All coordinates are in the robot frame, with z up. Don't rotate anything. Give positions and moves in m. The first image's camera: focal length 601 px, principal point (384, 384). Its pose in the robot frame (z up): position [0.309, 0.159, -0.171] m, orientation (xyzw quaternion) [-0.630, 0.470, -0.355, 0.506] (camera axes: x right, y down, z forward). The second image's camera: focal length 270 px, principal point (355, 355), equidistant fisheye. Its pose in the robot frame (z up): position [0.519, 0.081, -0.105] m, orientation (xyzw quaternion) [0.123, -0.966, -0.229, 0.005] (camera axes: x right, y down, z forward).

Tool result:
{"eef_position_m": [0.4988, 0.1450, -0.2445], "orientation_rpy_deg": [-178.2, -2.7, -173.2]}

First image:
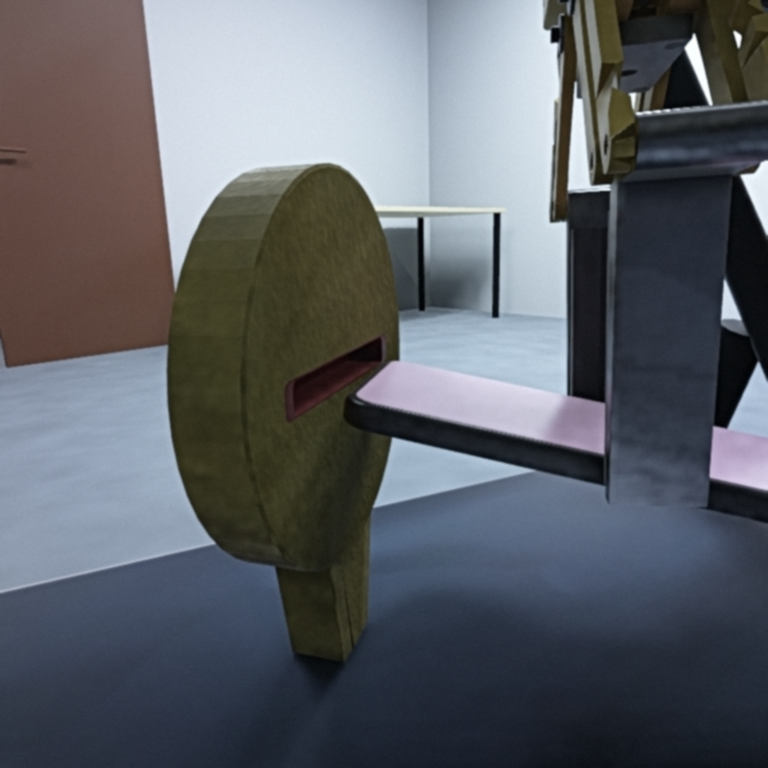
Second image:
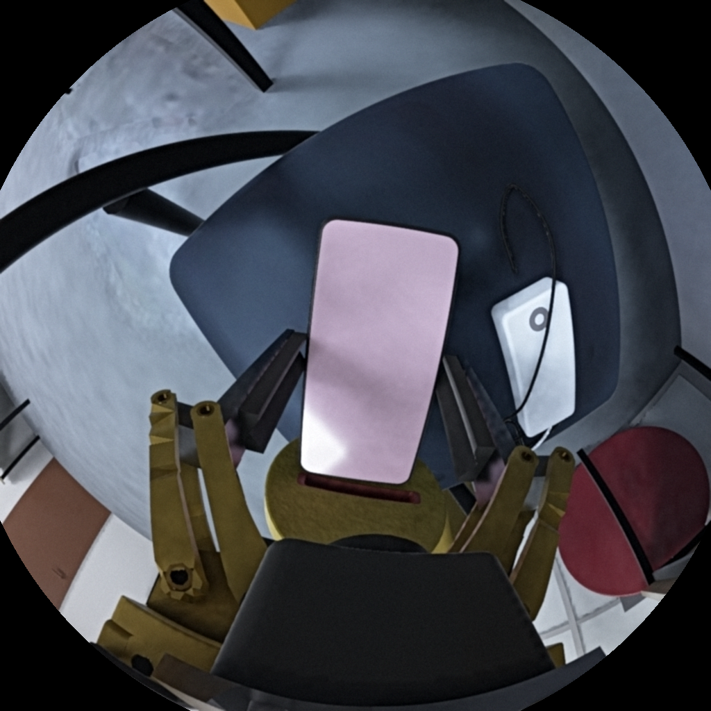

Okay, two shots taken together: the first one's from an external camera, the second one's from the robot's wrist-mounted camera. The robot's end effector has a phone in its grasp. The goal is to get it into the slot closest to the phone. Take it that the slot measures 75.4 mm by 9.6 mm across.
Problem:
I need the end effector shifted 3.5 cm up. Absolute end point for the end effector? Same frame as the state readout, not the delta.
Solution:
[0.4988, 0.1450, -0.2095]
